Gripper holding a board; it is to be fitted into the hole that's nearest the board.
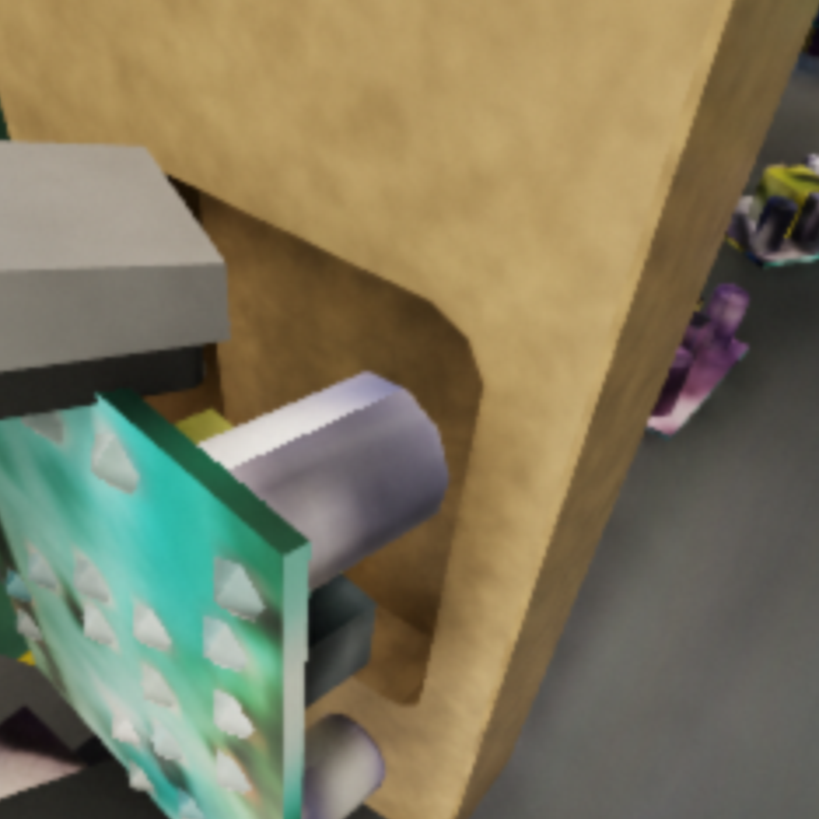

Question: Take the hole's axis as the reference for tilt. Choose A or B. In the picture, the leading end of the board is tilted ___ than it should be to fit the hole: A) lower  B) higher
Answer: A
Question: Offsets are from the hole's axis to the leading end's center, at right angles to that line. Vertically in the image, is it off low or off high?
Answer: Low
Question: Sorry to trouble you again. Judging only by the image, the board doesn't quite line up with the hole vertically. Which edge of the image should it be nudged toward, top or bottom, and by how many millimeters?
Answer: Top, 4 mm
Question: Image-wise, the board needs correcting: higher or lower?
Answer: Higher
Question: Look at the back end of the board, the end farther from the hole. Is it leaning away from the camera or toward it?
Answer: Away
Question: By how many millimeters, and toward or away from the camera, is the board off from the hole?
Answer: 5 mm toward the camera.
